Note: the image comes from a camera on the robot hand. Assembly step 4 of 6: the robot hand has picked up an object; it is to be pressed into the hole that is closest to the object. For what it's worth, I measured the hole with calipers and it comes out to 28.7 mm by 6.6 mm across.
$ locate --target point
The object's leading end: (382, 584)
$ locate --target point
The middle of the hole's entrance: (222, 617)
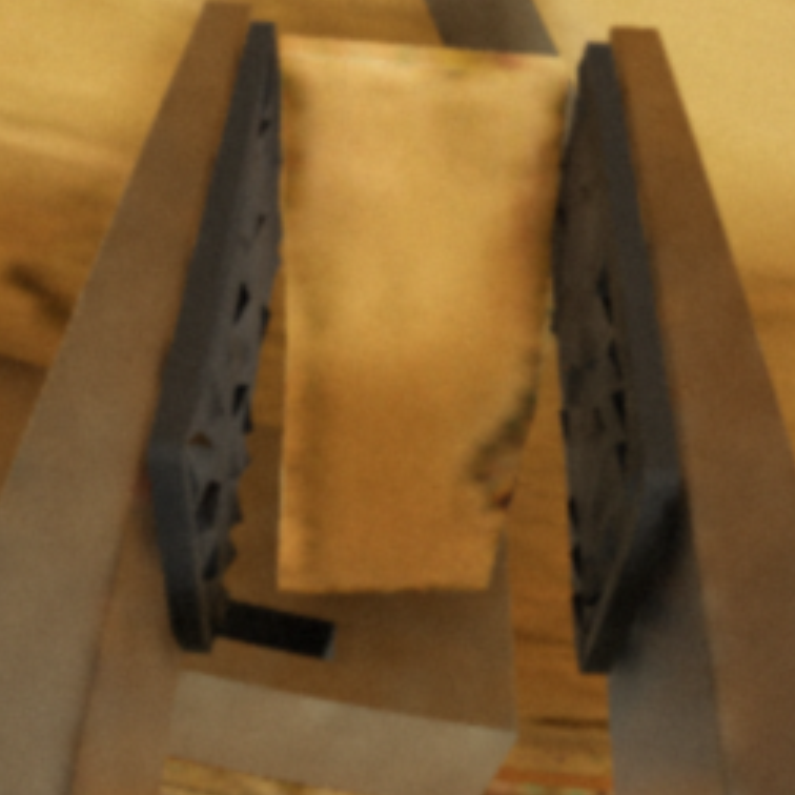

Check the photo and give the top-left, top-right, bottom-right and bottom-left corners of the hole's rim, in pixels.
(114, 570), (336, 622), (333, 661), (103, 608)
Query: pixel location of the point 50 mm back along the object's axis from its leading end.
(413, 283)
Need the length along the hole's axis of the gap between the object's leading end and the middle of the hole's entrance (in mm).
12.4 mm
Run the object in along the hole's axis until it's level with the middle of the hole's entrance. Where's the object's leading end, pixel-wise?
(357, 646)
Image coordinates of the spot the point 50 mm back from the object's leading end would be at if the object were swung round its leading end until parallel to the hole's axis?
(515, 248)
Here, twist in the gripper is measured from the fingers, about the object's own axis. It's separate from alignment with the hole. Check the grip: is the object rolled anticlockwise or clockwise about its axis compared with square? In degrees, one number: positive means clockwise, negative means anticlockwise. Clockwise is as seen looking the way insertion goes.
-7
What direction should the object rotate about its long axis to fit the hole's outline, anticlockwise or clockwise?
Clockwise
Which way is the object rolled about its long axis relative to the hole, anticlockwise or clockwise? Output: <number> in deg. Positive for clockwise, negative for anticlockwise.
-7
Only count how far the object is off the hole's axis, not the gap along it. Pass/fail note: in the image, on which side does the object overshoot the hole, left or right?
Right
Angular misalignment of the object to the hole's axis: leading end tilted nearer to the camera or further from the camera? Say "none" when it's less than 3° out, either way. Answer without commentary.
Further
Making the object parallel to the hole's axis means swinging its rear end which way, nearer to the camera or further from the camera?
Further
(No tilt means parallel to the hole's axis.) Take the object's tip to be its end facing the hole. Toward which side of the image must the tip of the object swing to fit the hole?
Left
